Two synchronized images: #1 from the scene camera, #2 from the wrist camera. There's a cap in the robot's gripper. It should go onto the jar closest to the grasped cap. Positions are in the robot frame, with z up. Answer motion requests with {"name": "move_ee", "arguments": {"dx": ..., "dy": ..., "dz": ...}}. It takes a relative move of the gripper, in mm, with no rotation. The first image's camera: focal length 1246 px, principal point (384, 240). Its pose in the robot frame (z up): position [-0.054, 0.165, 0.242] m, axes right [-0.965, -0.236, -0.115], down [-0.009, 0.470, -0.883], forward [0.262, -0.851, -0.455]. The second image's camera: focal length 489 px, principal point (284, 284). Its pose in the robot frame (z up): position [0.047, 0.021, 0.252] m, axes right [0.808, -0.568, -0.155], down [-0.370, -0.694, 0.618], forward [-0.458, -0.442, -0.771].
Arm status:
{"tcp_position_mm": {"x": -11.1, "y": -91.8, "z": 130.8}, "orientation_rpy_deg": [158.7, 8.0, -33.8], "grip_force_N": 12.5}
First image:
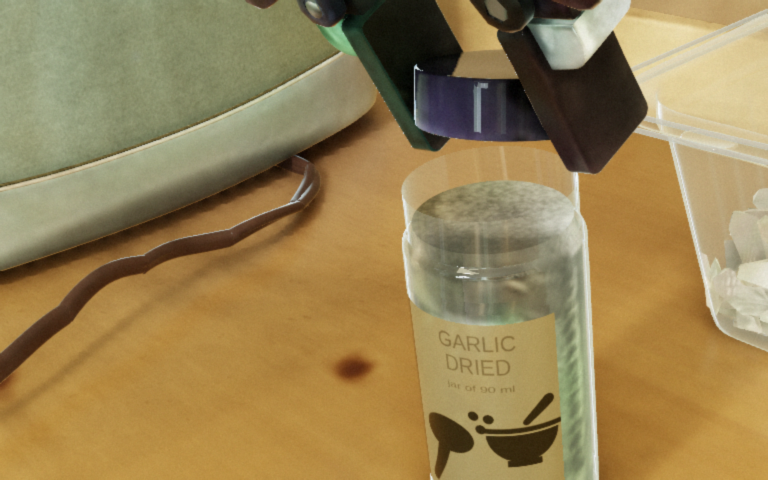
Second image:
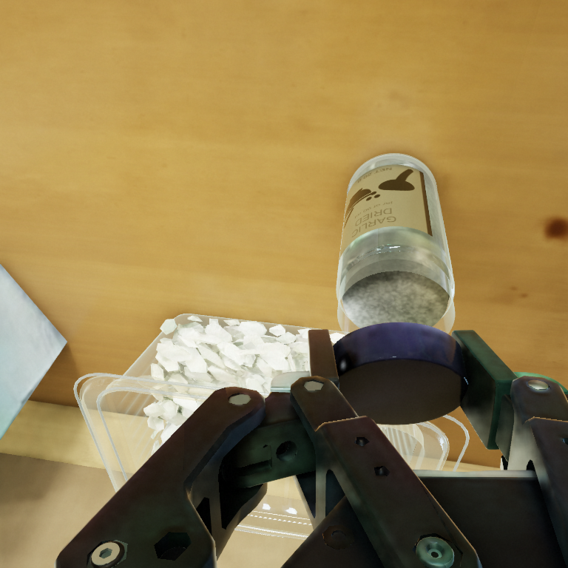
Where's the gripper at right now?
{"x": -11.1, "y": -91.8, "z": 130.8}
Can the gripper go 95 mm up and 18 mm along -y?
{"name": "move_ee", "arguments": {"dx": 0.0, "dy": -18.0, "dz": 95.0}}
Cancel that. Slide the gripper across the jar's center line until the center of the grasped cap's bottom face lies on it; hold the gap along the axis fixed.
{"name": "move_ee", "arguments": {"dx": 5.2, "dy": 8.7, "dz": 0.0}}
